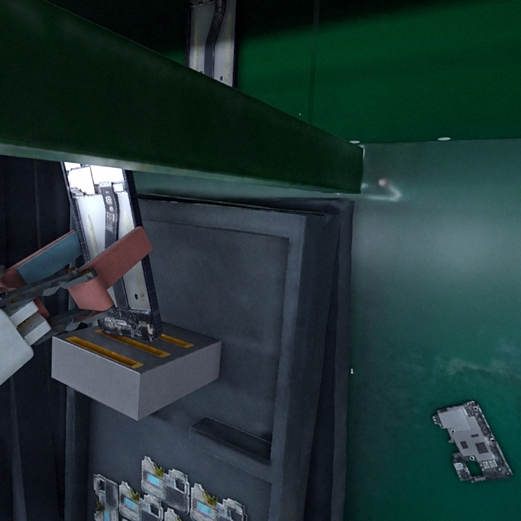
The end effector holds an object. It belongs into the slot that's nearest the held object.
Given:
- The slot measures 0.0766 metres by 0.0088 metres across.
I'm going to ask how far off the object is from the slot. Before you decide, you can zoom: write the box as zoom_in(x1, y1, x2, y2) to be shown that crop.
zoom_in(0, 140, 320, 460)
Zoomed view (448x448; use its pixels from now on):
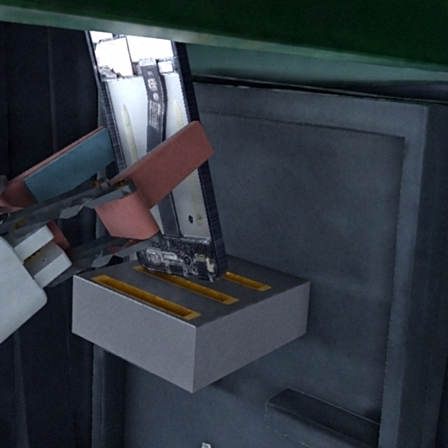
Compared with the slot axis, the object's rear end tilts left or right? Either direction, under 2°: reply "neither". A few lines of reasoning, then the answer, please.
Leading end at (183, 274)
50 mm back along its center line: (166, 197)
If it were straight, that would be at (187, 196)
The difference has a component of 20.2 px left
At about 1.73 px/mm, that's 20.2 / 1.73 = 11.7 mm
Its rear end leans asin(11.7 / 50) = 14° that way, so its leading end points right
Answer: Left
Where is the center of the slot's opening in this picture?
(182, 283)
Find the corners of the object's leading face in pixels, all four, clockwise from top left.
(144, 271), (153, 266), (225, 277), (216, 283)
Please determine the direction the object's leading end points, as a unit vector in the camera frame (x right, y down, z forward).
[0.13, 0.97, 0.22]
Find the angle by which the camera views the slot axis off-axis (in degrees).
69°
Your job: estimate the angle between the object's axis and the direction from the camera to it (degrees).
70°
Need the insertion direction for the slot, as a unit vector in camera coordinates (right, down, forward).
[-0.10, 0.98, 0.16]
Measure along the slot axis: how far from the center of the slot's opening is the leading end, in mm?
5.6 mm
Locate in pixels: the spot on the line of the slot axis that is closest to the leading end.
(183, 274)
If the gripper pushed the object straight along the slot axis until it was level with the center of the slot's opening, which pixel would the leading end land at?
(182, 283)
